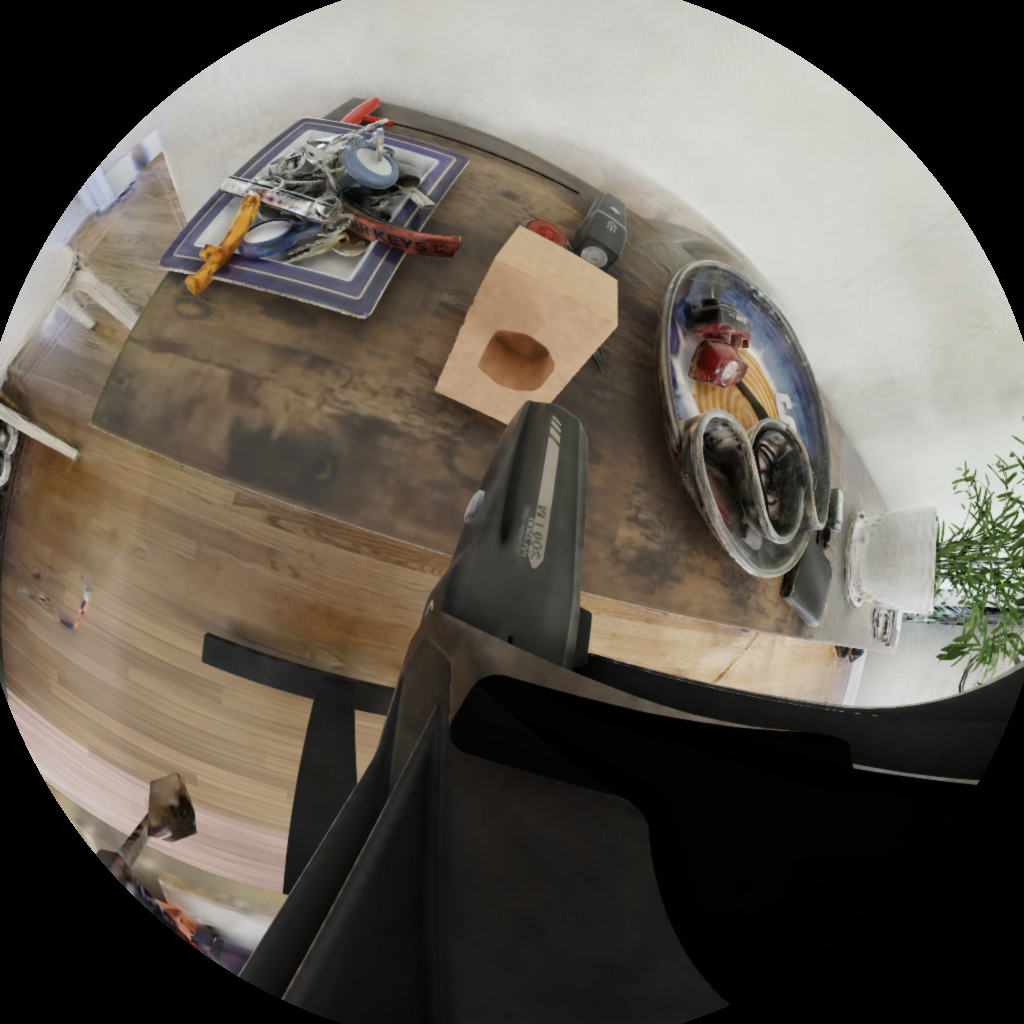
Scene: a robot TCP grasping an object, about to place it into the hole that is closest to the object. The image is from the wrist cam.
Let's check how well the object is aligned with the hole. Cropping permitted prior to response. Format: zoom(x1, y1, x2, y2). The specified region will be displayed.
zoom(270, 250, 740, 720)
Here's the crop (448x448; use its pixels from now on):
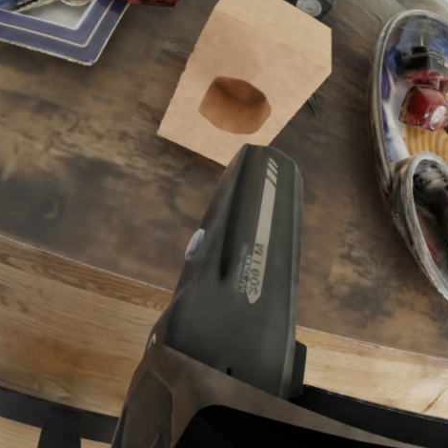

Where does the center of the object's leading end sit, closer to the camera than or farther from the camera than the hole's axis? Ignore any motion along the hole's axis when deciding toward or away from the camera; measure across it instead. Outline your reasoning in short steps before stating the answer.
Leading end at (260, 172), hole at (233, 107)
Gap along the axis ≈ 38.0 mm
Pushed straight in, it lands at (274, 109)
Its miss has a component of 8.9 px closer to the camera
Scale that way ≈ 1.78 px/mm
Offset = 8.9 / 1.78 = 5.0 mm
=> closer

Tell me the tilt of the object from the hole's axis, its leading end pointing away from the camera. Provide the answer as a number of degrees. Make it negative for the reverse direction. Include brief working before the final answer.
If it were straight, the object would be seen about 48° from end-on
It's seen about 42° from end-on
Its tail end leans 48 - 42 = 6° closer to the camera, so its leading end points farther from the camera
=> 6
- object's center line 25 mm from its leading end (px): (249, 225)
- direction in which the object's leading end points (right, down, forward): [0.19, -0.80, 0.57]
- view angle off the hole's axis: 39°
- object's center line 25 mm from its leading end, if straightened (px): (247, 230)
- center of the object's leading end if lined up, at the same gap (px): (211, 168)
